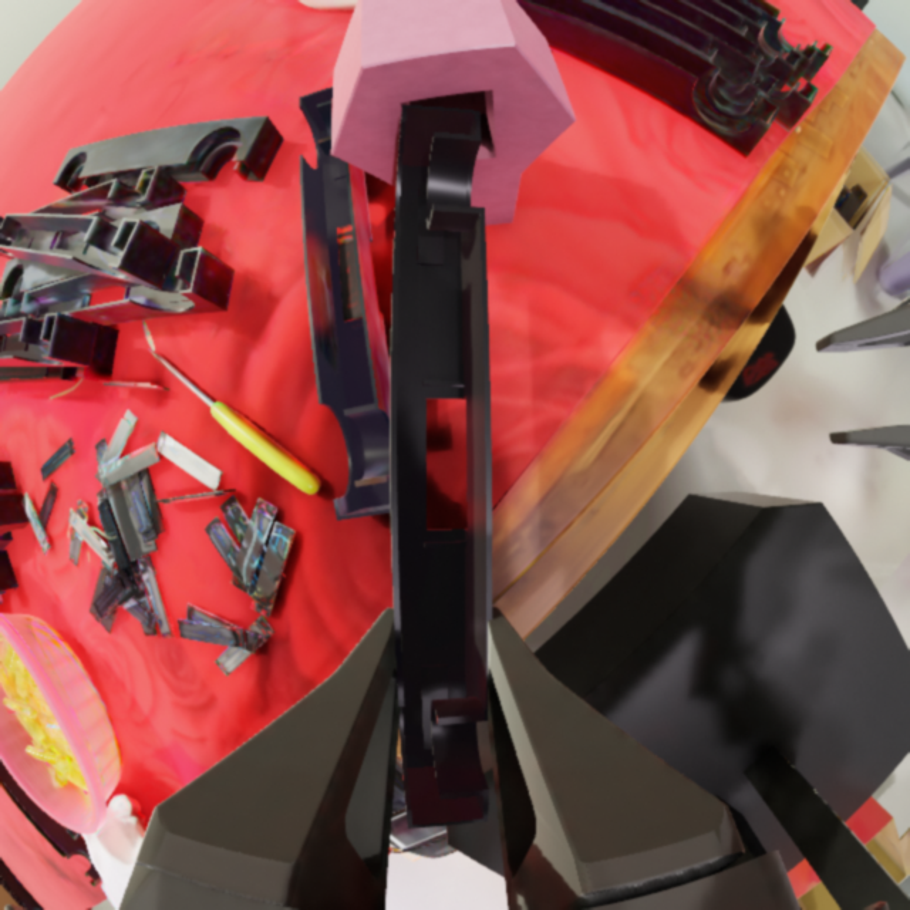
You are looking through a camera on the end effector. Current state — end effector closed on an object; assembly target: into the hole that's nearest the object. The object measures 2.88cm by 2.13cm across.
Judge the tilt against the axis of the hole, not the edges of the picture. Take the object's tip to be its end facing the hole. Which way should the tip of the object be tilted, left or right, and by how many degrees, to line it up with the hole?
Left, 6 degrees
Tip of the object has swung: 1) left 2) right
2
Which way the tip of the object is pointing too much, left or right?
It points too much to the right.
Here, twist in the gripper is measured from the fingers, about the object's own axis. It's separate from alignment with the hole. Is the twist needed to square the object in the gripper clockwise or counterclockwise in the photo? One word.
counterclockwise
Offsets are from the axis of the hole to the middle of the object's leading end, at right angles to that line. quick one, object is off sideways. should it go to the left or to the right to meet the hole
to the right
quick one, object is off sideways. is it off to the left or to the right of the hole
to the left
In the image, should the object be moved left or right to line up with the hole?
Right
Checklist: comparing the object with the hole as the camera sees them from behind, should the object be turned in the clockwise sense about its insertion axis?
No
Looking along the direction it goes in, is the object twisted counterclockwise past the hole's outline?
No.
